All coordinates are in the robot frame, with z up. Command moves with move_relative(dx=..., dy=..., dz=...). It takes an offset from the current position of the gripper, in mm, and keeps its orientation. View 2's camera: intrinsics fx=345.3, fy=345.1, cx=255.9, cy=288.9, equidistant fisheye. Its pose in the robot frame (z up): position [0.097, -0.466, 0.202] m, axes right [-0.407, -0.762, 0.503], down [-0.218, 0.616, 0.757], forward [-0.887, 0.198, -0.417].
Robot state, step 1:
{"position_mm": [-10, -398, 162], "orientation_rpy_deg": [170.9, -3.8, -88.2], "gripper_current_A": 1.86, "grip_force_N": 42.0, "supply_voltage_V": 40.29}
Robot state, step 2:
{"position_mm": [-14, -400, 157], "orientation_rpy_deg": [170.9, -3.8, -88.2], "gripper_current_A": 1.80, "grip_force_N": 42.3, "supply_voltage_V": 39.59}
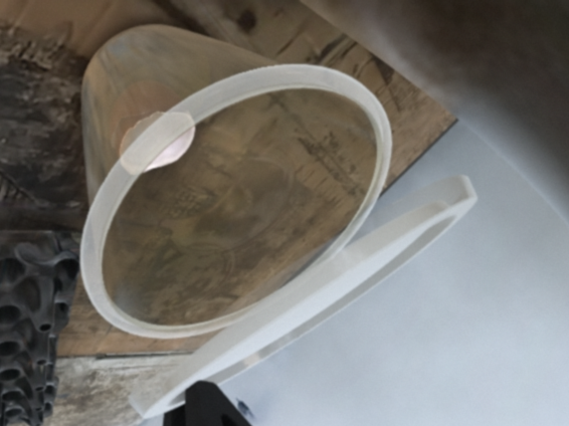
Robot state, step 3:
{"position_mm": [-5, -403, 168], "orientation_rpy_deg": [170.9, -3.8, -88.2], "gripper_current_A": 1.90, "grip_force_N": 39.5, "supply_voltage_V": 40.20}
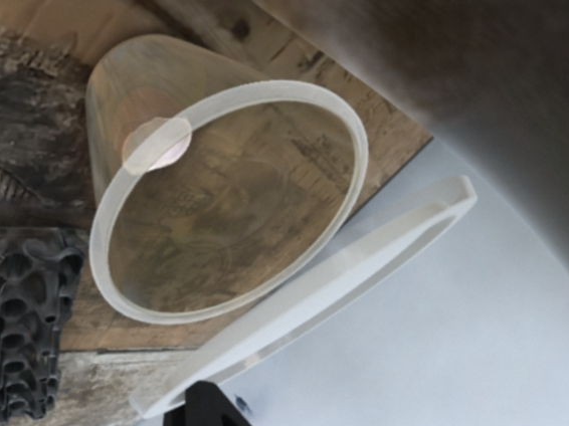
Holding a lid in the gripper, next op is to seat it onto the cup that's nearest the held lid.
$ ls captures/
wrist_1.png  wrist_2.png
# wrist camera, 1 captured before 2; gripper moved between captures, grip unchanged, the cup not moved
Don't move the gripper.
move_relative(dx=0, dy=0, dz=0)
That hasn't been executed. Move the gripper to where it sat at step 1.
move_relative(dx=-5, dy=5, dz=-6)
